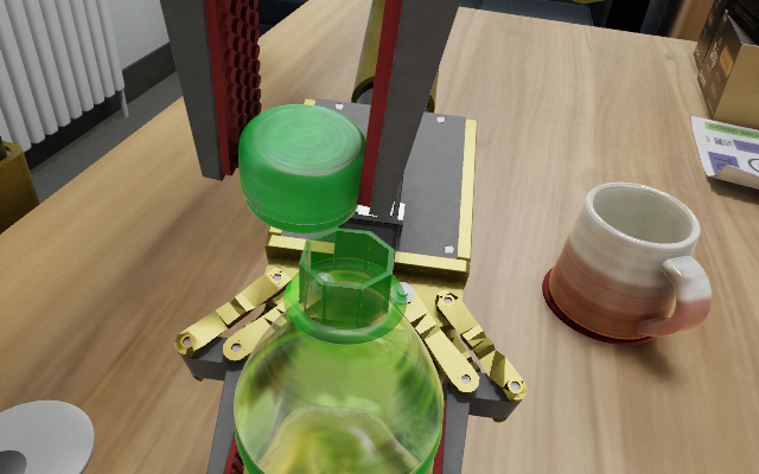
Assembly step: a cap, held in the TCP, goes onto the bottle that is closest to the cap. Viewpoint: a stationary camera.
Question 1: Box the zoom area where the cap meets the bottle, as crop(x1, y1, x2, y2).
crop(120, 30, 450, 360)
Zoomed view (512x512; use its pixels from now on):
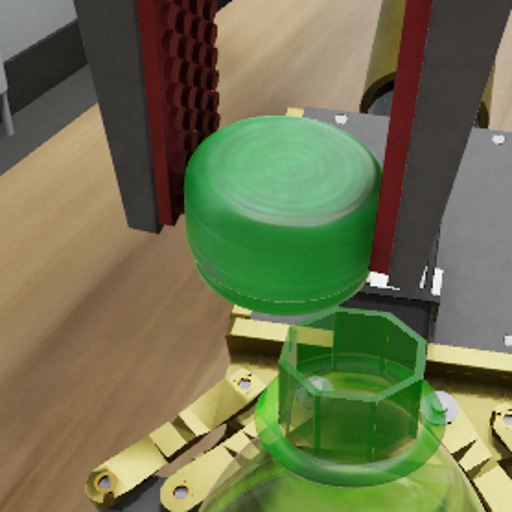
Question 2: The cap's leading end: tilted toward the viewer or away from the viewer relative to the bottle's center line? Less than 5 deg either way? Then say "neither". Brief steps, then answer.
If it were straight, the cap would be seen about 57° from end-on
It's seen about 47° from end-on
Its upper end leans 57 - 47 = 10° toward the viewer, so its leading end points away from the viewer
Answer: Away
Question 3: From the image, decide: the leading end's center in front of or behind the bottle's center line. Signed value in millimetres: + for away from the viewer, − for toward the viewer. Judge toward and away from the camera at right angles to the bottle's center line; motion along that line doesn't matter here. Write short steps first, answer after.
Leading end at [283, 252], bottle at [354, 351]
Gap along the axis ≈ 13.0 mm
Pushed straight on, it lands at [284, 317]
Its miss has a component of 32.2 px away from the viewer
Scale that way ≈ 3.8 px/mm
Offset = 32.2 / 3.8 = 8.5 mm
Answer: 8.5
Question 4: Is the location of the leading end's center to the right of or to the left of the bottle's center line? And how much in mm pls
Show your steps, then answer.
Leading end at [283, 252], bottle at [354, 351]
Gap along the axis ≈ 13.0 mm
Pushed straight on, it lands at [284, 317]
Its miss has a component of 70.8 px to the left
Scale that way ≈ 6.14 px/mm
Offset = 70.8 / 6.14 = 11.5 mm
Answer: Left, 11.5 mm
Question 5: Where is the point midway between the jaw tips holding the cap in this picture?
[292, 195]
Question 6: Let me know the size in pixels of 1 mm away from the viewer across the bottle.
4.0
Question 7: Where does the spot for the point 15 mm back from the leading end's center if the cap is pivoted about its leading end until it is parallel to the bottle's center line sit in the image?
[283, 168]
